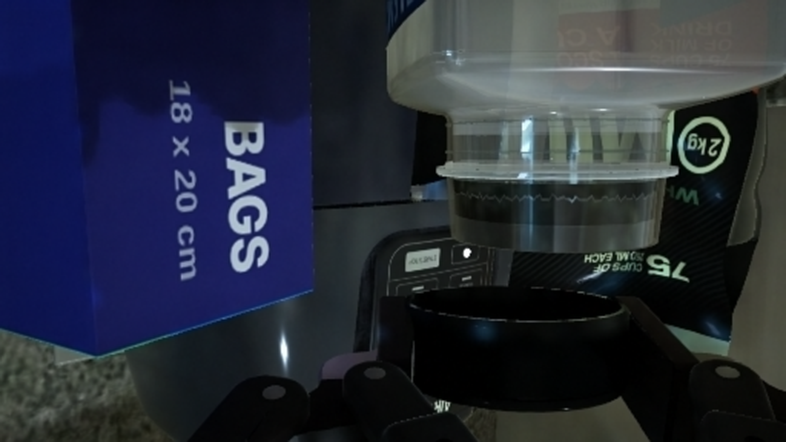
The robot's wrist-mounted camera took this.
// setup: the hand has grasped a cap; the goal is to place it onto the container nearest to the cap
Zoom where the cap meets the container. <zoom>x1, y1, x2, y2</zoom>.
<zoom>320, 12, 750, 442</zoom>
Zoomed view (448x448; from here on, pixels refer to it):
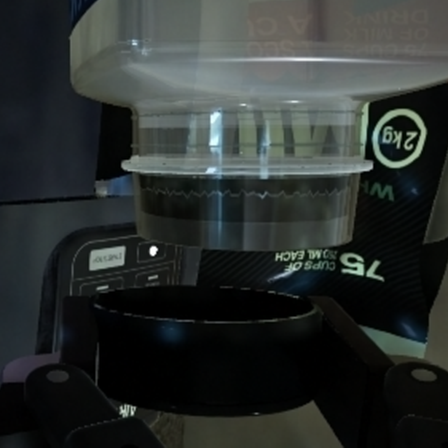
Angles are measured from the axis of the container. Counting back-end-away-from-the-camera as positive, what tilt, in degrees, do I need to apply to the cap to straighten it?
4.6 degrees
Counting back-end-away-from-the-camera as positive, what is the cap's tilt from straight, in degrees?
-4.6 degrees
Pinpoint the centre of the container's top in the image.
(240, 233)
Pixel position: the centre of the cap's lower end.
(200, 300)
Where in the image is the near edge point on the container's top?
(243, 251)
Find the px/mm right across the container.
4.4
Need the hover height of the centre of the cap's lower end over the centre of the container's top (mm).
16 mm
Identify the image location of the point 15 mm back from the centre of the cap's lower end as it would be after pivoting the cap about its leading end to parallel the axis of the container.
(199, 361)
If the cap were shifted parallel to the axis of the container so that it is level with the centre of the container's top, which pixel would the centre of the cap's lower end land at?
(201, 233)
